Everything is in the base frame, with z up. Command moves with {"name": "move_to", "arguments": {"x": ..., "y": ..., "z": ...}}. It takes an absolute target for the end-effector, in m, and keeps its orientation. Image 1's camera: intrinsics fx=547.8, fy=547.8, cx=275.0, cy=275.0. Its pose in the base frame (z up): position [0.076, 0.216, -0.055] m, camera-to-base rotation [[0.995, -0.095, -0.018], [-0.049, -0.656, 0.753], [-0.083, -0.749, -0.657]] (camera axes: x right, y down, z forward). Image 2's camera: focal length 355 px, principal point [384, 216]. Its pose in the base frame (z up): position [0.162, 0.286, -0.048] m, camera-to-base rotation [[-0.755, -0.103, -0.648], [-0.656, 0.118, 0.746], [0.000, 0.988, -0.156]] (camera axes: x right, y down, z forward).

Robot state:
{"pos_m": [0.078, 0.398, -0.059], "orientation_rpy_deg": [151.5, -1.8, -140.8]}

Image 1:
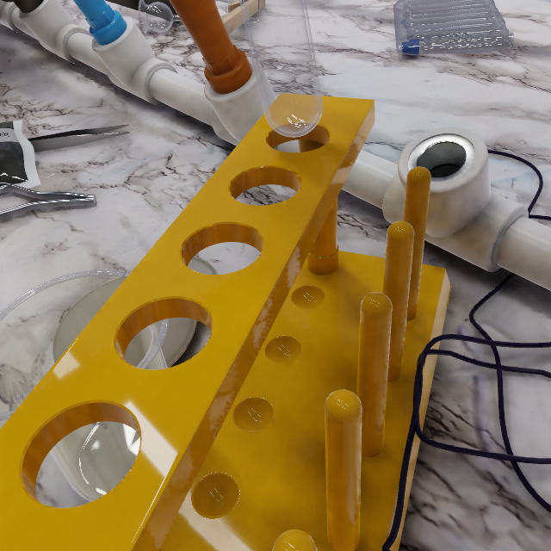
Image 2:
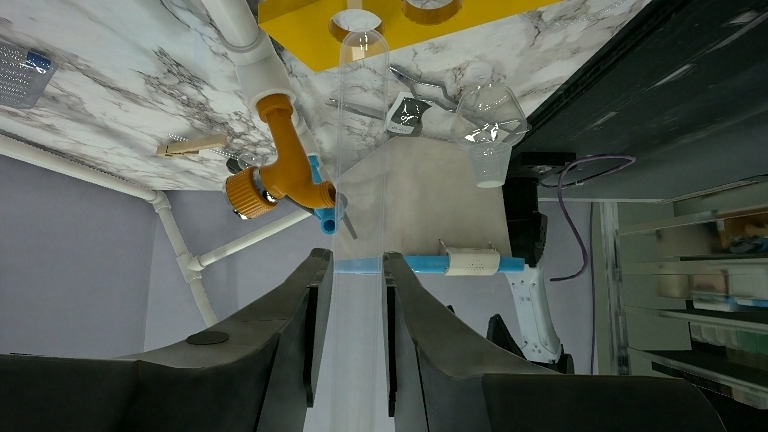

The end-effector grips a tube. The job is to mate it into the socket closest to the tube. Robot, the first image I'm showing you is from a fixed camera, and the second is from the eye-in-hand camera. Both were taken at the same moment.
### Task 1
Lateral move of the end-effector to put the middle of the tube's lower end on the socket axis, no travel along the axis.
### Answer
{"name": "move_to", "arguments": {"x": 0.078, "y": 0.404, "z": -0.059}}
